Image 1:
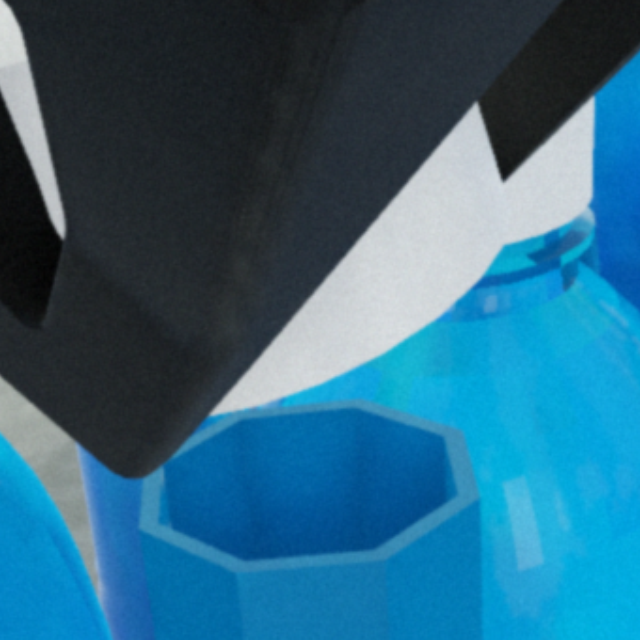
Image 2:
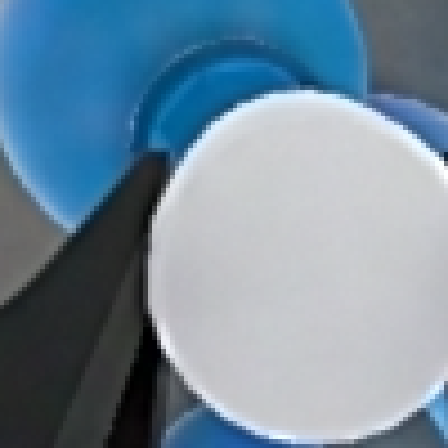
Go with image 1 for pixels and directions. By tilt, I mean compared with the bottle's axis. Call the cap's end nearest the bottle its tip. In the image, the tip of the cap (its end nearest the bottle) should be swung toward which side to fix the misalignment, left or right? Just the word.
left
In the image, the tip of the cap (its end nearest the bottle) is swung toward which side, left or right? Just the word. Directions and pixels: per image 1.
right
